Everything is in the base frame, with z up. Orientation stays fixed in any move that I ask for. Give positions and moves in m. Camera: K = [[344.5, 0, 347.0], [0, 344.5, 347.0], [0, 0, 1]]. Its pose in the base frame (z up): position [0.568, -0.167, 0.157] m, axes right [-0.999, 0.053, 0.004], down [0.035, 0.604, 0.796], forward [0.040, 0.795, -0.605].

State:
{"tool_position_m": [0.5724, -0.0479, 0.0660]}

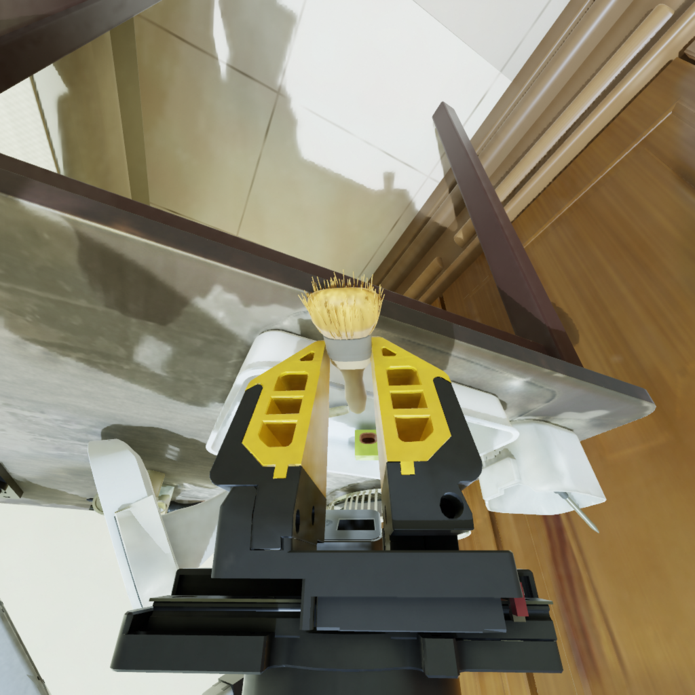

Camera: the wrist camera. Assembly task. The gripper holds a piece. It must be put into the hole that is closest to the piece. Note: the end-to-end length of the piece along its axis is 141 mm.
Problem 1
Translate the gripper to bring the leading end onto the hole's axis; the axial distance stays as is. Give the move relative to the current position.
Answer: [-0.0076, -0.0010, -0.0043]

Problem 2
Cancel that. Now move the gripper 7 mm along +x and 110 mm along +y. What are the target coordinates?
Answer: [0.5794, 0.0621, 0.0660]
